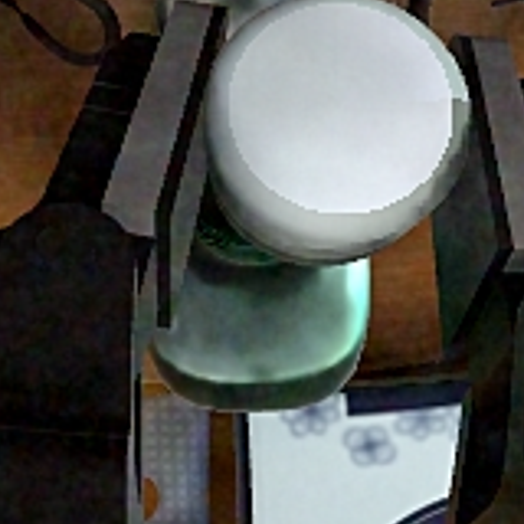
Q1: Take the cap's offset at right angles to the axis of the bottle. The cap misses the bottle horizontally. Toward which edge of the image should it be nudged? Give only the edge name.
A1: left
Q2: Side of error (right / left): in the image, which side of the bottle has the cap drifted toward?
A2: Right
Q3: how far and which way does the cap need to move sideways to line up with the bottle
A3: 9 mm left
